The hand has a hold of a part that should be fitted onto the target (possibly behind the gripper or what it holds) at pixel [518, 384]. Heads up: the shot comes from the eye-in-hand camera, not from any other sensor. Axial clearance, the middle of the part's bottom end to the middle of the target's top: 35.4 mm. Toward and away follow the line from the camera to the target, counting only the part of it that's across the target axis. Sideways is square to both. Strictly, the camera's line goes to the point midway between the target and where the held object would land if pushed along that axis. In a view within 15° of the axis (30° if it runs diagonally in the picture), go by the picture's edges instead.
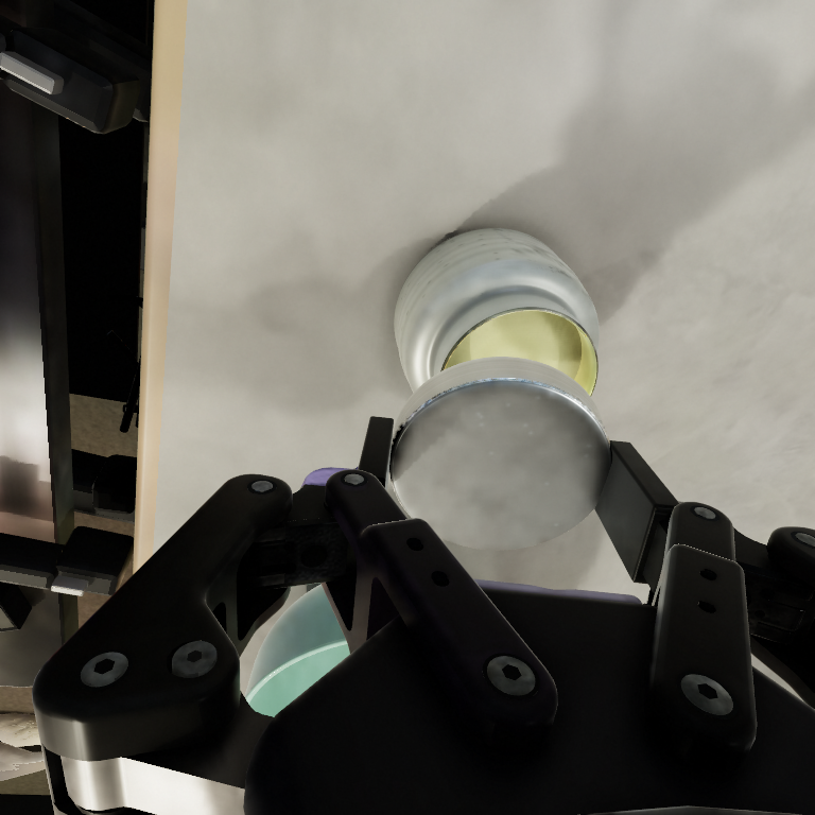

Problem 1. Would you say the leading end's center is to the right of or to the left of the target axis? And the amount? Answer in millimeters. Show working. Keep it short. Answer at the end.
Leading end at x=496, y=448, target at x=518, y=384
Gap along the axis ≈ 35.4 mm
Pushed straight on, it lands at x=473, y=389
Its miss has a component of 43.6 px to the left
Scale that way ≈ 2.81 px/mm
Offset = 43.6 / 2.81 = 15.5 mm
So: 15.5 mm left
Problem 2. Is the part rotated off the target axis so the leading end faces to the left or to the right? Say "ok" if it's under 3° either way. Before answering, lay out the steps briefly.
Leading end at x=496, y=448
10 mm back along its center line: x=498, y=468
If it were straight, that would be at x=504, y=468
The difference has a component of 5.4 px to the left
At about 3.45 px/mm, that's 5.4 / 3.45 = 1.6 mm
Its rear end leans asin(1.6 / 10) = 9° that way, so its leading end points to the right
So: Right
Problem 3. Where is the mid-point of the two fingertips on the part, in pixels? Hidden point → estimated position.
x=496, y=451
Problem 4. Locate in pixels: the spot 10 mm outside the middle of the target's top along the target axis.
x=526, y=398
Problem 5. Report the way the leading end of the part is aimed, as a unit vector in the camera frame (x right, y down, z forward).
[0.07, -0.55, 0.83]
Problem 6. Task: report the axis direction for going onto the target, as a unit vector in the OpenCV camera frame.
[-0.10, -0.54, 0.84]
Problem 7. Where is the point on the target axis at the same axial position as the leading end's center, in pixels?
x=549, y=442
